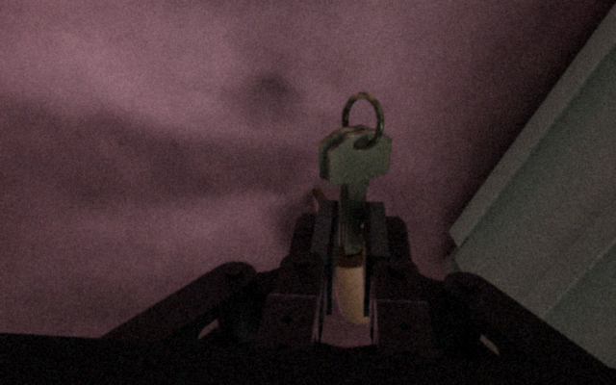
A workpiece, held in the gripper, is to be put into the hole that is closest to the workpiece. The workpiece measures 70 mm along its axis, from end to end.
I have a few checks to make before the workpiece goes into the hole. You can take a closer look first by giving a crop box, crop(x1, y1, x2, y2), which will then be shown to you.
crop(270, 160, 390, 280)
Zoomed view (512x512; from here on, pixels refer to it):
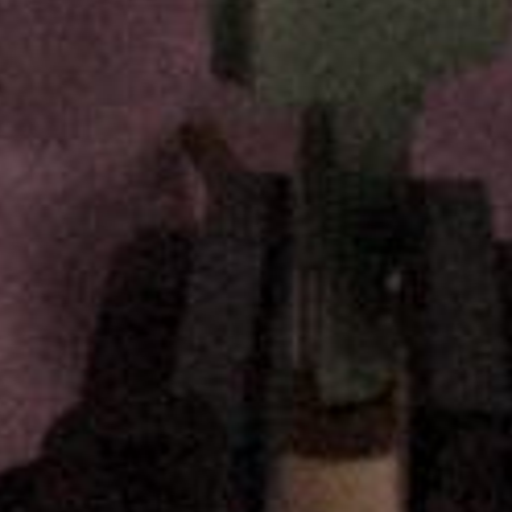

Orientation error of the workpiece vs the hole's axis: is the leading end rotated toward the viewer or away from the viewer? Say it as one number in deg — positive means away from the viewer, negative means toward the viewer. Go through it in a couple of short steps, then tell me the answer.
If it were straight, the workpiece would be seen about 42° from end-on
It's seen about 36° from end-on
Its back end leans 42 - 36 = 6° toward the viewer, so its leading end points away from the viewer
Final answer: 6

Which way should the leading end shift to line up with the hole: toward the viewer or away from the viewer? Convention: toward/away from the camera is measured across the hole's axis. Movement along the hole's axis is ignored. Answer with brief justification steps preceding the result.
Leading end at [338, 378], hole at [349, 380]
Gap along the axis ≈ 4.2 mm
Pushed straight in, it lands at [343, 409]
Its miss has a component of 28.1 px toward the viewer
Scale that way ≈ 8.36 px/mm
Offset = 28.1 / 8.36 = 3.4 mm
Final answer: Away

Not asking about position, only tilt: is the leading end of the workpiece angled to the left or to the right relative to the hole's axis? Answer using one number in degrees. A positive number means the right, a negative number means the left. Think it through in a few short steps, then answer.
Leading end at [338, 378]
30 mm back along its center line: [348, 156]
If it were straight, that would be at [293, 130]
The difference has a component of 49.4 px to the right
At about 12.71 px/mm, that's 49.4 / 12.71 = 3.9 mm
Its back end leans asin(3.9 / 30) = 7° that way, so its leading end points to the left
Final answer: -7
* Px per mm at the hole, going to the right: 11.2
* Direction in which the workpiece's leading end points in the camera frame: [0.03, 0.66, 0.75]
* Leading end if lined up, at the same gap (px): [343, 349]
